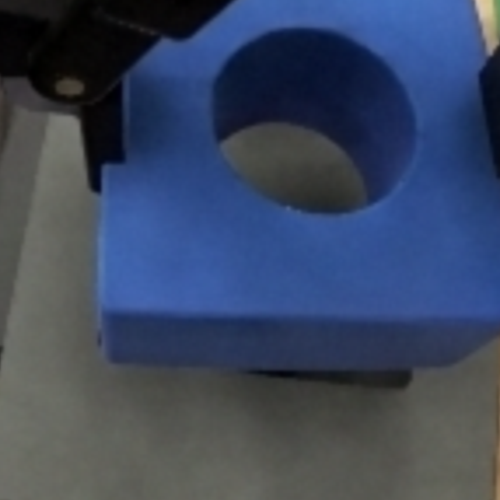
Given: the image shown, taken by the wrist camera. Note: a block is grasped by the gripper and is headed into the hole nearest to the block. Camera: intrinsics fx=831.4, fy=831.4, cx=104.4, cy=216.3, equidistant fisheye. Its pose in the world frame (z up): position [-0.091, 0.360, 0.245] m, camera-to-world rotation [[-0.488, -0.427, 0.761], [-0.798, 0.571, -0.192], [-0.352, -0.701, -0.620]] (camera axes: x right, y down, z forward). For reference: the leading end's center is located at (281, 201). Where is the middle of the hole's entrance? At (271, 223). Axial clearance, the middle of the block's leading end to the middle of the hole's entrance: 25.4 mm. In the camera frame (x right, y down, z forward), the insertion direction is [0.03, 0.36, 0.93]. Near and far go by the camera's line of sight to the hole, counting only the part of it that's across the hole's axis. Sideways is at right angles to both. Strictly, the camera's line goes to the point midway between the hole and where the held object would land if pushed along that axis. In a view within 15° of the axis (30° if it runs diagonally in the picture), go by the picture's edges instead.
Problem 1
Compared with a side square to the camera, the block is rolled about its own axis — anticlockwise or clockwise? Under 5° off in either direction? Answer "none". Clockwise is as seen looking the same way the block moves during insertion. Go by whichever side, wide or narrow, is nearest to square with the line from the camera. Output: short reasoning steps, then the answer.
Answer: Across its leading end, its midline runs from (108, 196) to (442, 206)
Square to the camera, that would run from (124, 138) to (438, 266)
So it's rolled about 22° anticlockwise
=> Anticlockwise
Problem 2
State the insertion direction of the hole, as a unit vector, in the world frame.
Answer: [0.54, 0.00, -0.84]
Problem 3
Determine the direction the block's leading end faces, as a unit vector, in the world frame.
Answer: [0.52, 0.02, -0.85]
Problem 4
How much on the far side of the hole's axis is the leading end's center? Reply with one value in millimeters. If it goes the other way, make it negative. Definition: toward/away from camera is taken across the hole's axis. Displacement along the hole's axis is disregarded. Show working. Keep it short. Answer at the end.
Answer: Leading end at (281, 201), hole at (271, 223)
Gap along the axis ≈ 25.4 mm
Pushed straight in, it lands at (264, 239)
Its miss has a component of 18.1 px nearer to the camera
Scale that way ≈ 3.71 px/mm
Offset = 18.1 / 3.71 = 4.9 mm
=> -4.9
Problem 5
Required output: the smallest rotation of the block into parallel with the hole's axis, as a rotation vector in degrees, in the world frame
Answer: [-1, -1, -1]
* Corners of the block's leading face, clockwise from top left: (115, 52), (422, 66), (458, 370), (100, 366)
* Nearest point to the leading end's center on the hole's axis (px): (289, 183)
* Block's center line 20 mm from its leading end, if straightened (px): (297, 163)
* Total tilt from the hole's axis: 2°
